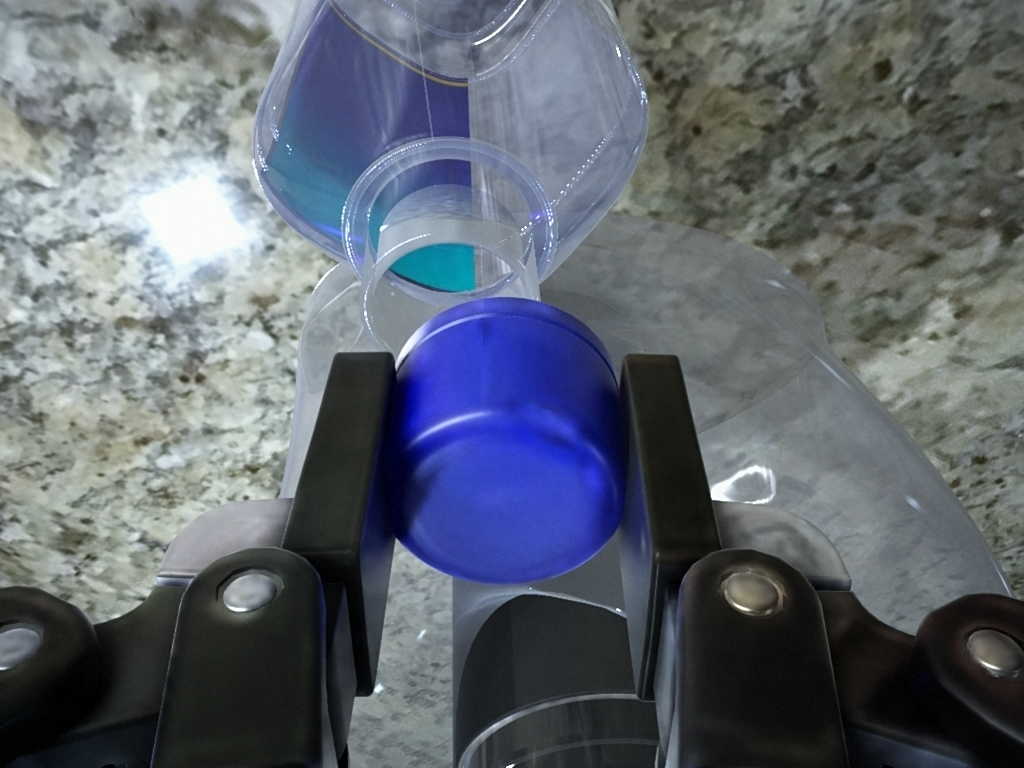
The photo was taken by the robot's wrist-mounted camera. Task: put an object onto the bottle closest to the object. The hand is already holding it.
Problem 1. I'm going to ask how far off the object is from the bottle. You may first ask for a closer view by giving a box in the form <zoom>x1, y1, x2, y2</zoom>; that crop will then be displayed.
<zoom>300, 100, 750, 550</zoom>
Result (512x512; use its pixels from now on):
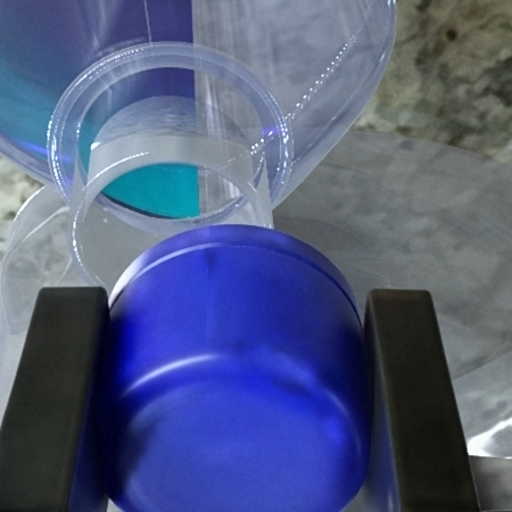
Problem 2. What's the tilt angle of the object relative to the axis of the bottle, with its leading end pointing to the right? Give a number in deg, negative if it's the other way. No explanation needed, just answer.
3
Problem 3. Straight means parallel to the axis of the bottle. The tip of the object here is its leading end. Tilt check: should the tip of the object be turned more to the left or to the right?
left
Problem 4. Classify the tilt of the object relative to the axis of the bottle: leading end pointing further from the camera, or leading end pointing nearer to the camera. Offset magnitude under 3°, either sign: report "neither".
Further
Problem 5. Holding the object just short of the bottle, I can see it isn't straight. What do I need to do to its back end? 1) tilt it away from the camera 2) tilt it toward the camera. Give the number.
1
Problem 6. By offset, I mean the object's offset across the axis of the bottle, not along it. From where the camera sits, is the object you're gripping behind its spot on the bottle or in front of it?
Behind
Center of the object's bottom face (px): [233, 332]
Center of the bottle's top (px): [171, 238]
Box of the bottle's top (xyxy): [66, 150, 274, 318]
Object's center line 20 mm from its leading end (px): [231, 445]
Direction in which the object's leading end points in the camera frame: [0.00, -0.59, 0.81]
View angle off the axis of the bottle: 36°
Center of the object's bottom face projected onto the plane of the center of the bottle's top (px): [230, 283]
